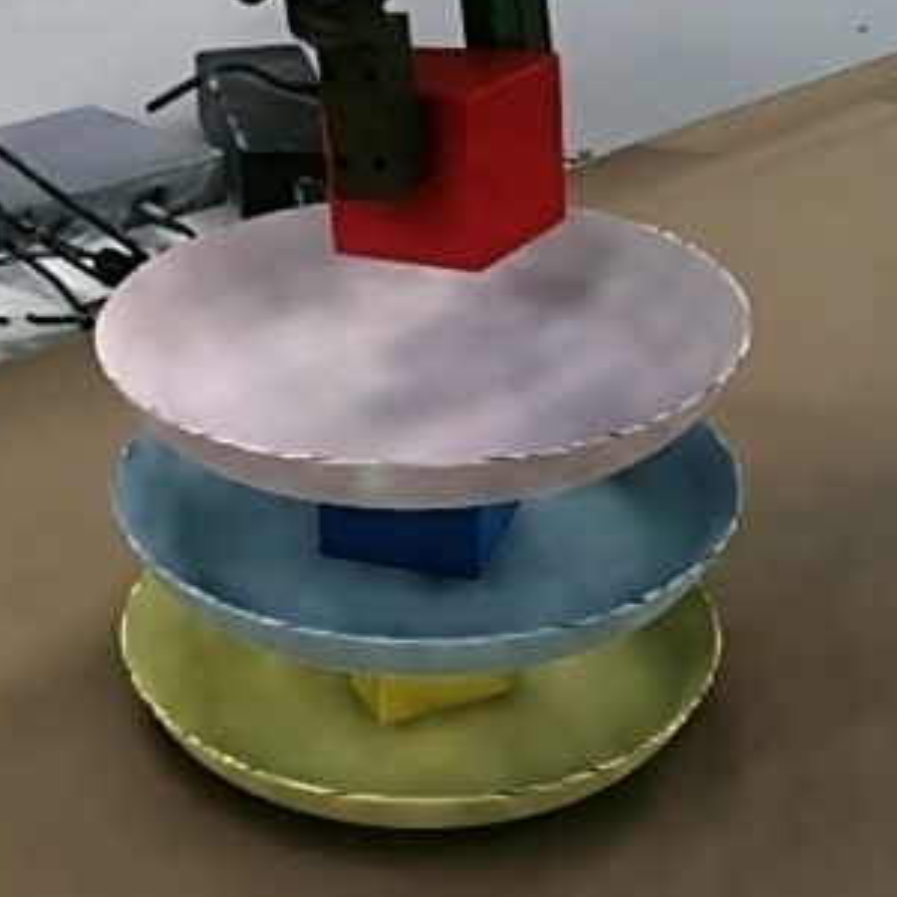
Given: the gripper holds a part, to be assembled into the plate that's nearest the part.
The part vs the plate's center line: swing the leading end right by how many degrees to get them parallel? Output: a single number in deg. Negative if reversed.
-4.5
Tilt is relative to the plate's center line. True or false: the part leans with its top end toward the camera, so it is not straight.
False
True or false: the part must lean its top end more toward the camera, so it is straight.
True
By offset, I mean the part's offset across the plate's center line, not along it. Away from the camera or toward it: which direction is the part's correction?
Toward the camera.
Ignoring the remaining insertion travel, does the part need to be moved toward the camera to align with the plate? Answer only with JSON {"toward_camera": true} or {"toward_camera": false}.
{"toward_camera": true}
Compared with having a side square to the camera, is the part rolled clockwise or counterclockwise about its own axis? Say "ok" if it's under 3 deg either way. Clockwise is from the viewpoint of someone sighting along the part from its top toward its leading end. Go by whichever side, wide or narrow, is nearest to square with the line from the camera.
Clockwise
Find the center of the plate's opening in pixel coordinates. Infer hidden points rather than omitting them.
[414, 313]
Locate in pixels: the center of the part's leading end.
[450, 239]
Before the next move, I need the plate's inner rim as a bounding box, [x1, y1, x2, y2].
[100, 200, 739, 462]
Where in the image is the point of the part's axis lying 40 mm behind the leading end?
[441, 103]
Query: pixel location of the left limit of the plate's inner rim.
[103, 314]
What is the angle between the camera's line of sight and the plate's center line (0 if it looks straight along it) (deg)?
65.9 deg
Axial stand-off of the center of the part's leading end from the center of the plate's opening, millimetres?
16 mm
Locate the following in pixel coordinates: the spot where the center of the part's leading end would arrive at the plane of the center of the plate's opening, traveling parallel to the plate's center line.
[450, 290]
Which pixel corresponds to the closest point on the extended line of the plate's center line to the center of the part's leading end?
[414, 262]
